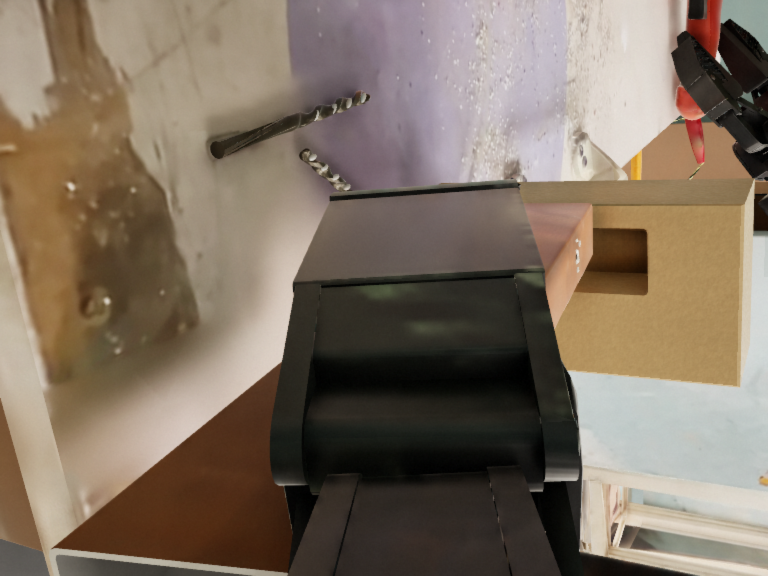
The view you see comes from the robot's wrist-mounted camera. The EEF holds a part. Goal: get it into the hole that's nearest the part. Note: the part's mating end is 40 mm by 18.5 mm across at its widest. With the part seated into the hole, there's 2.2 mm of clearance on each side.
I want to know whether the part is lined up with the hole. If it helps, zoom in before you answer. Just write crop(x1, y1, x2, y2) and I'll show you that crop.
crop(368, 60, 768, 460)
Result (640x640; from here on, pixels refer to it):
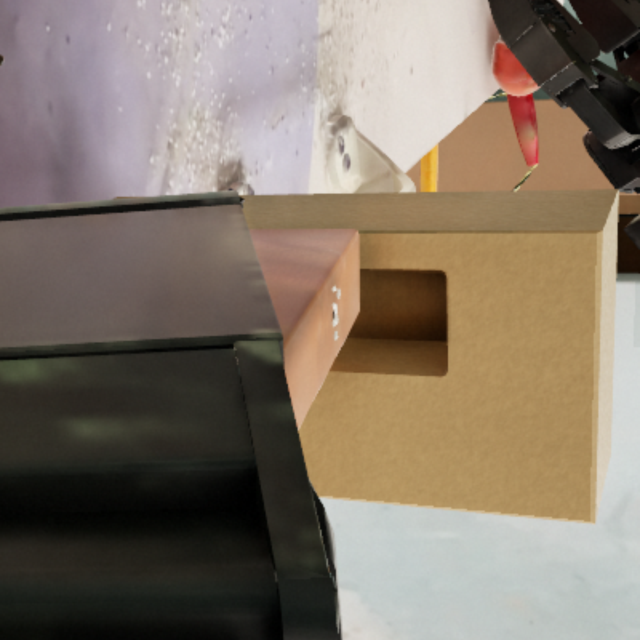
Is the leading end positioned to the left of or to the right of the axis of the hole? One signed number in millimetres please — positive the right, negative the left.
-16
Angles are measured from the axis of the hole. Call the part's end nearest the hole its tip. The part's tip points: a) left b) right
a
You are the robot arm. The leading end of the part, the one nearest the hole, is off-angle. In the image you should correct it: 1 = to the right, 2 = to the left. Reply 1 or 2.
1
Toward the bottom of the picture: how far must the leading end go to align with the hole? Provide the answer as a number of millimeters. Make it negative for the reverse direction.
10
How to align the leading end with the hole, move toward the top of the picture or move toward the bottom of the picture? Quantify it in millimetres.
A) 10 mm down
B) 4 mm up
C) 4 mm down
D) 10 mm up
A
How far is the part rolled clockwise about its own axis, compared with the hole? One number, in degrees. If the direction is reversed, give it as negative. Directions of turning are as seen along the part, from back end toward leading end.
1
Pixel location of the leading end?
(262, 272)
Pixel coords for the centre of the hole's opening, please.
(339, 320)
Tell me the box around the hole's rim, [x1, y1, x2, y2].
[235, 267, 448, 377]
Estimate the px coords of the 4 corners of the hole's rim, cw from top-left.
(235, 267), (446, 269), (448, 377), (241, 367)
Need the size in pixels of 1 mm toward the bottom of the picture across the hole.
4.5
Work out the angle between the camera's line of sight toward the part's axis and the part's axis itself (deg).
19°
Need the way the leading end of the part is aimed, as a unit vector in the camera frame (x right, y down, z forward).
[0.37, -0.31, 0.88]
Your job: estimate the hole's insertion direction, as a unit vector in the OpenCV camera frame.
[0.46, -0.32, 0.83]
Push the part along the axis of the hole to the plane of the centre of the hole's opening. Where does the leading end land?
(270, 265)
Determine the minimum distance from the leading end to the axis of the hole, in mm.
19 mm
